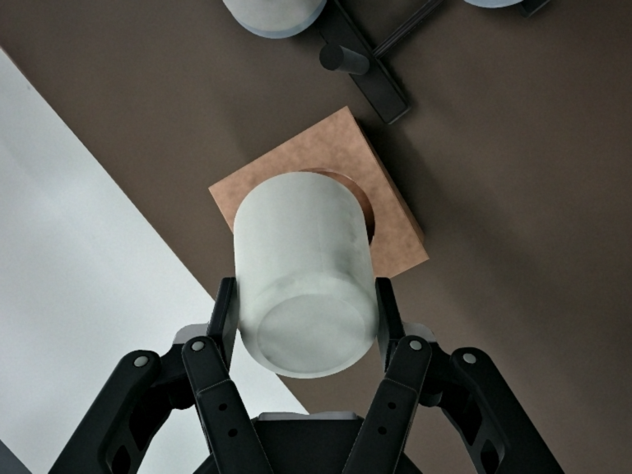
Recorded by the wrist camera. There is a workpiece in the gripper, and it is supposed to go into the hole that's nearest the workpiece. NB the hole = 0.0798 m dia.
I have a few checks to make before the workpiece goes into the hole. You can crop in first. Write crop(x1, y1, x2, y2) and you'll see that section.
crop(150, 110, 410, 370)
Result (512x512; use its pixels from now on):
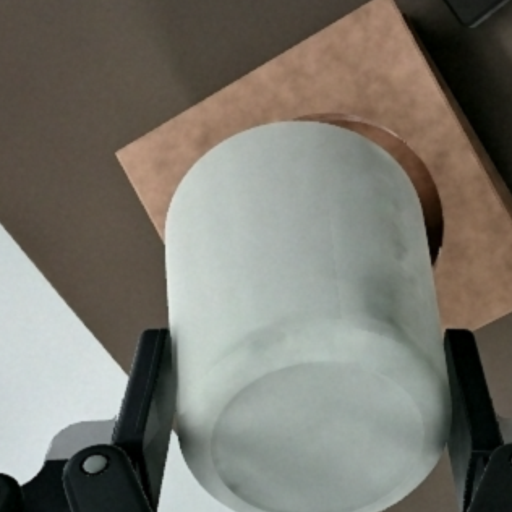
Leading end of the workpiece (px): [296, 241]
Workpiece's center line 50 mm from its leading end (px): [307, 346]
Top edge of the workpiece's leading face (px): [299, 119]
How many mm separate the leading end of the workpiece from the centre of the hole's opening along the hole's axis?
Can't tell exactly when looking along the axis: about 27 to 56 mm. A side view would help.
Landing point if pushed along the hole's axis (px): [318, 232]
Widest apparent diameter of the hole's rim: 228 px
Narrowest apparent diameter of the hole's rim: 224 px
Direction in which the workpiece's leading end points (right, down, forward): [-0.09, -0.51, 0.85]
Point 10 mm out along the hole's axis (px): [324, 229]
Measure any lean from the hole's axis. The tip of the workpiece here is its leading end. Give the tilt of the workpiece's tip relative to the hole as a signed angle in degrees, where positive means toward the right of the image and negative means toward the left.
-12°
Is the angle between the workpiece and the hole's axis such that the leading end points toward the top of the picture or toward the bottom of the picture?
Up
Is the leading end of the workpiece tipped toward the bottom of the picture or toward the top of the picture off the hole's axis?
Up
